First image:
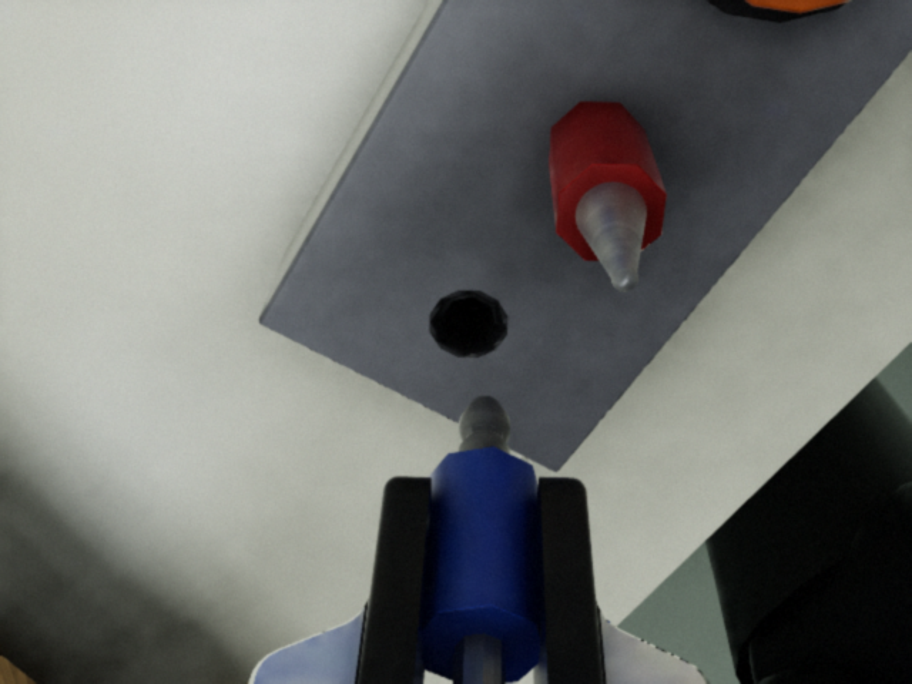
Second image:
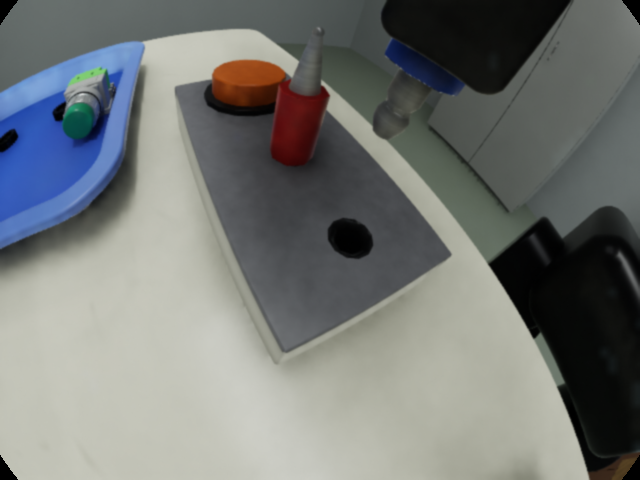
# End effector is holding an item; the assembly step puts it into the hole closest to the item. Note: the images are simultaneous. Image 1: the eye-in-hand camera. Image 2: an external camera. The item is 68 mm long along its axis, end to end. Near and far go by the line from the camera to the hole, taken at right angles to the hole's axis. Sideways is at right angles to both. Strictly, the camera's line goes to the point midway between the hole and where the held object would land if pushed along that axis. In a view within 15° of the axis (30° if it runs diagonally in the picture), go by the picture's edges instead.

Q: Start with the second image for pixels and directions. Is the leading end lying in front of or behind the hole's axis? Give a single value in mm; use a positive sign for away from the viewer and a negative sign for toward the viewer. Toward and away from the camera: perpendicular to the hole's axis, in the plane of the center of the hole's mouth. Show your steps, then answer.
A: The second image: leading end at (381, 133), hole at (350, 237)
The first image: leading end at (485, 406), hole at (468, 324)
Let g be the gap along the axis, d the offset away from the second image's camera, and s the offset to the right in the second image
s ≈ -5.5 mm
In the second image it looks 24.7 mm out along the axis: 0.63 g + 0.78 d + 0.04 s = 24.7
In the first image it looks 3.3 mm across the axis (right is positive): 1.0 d + 0.09 s = 3.3
Solving: g = 34.9 mm, d = 3.8 mm
Answer: 3.8
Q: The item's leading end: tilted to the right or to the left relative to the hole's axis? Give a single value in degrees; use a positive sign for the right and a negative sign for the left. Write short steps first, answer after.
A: Leading end at (381, 133)
10 mm back along its center line: (402, 100)
If it were straight, that would be at (398, 97)
The difference has a component of 4.8 px to the right
At about 4.72 px/mm, that's 4.8 / 4.72 = 1.0 mm
Its tail end leans asin(1.0 / 10) = 6° that way, so its leading end points to the left
Answer: -6
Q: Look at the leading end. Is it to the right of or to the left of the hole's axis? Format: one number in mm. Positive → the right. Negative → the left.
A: -5.5
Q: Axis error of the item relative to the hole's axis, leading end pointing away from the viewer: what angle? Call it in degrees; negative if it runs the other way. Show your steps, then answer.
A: Leading end at (381, 133)
10 mm back along its center line: (402, 100)
If it were straight, that would be at (398, 97)
The difference has a component of 0.1 px toward the viewer
At about 1.5 px/mm, that's 0.1 / 1.5 = 0.1 mm
Its tail end leans asin(0.1 / 10) = 1° that way, so its leading end points away from the viewer
Answer: 1
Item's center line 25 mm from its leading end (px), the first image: (482, 523)
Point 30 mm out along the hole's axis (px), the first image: (464, 416)
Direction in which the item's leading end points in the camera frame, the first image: [0.04, -0.61, 0.79]
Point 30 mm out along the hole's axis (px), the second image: (390, 167)
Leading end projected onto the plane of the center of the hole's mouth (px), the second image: (339, 221)
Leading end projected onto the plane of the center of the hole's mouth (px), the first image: (487, 299)
